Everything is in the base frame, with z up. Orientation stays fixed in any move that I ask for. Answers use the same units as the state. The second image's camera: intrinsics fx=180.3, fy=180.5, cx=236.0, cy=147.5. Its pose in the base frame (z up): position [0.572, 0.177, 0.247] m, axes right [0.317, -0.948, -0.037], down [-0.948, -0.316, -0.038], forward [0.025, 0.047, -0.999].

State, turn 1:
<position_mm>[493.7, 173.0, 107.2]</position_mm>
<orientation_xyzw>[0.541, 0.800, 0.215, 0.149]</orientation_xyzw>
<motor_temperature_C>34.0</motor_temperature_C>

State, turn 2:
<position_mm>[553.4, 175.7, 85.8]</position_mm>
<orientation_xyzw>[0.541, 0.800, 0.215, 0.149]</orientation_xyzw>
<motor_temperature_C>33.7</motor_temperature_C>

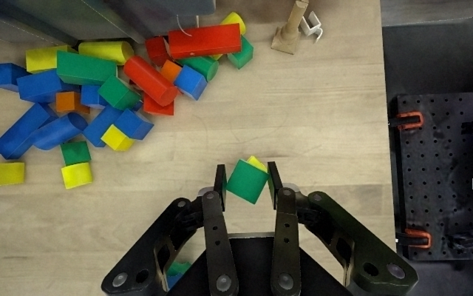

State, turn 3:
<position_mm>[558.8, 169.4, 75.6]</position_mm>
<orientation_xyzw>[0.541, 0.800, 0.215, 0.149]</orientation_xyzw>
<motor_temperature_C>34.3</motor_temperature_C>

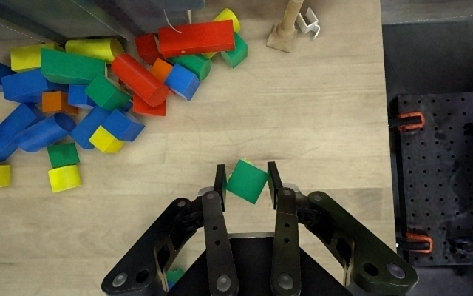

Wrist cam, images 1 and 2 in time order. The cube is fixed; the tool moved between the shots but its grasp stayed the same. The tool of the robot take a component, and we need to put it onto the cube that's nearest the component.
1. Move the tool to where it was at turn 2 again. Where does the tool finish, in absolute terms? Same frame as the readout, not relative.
[553.4, 175.7, 85.8]

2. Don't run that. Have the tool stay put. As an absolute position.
[558.8, 169.4, 75.6]
